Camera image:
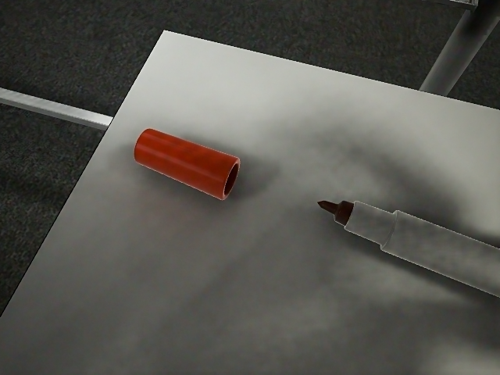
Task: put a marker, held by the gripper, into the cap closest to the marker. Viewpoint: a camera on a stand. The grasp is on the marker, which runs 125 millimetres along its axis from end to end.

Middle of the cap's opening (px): [231, 179]
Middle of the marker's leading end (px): [317, 202]
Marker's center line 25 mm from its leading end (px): [385, 228]
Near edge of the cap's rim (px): [228, 178]
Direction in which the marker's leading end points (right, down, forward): [-0.92, -0.36, 0.16]
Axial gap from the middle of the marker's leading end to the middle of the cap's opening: 31 mm
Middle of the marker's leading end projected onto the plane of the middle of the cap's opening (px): [236, 171]
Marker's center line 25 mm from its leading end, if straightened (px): [385, 228]

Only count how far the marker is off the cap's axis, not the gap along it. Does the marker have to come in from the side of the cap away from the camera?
Yes

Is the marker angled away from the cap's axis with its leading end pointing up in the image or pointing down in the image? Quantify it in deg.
0 degrees
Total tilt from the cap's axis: 0 degrees
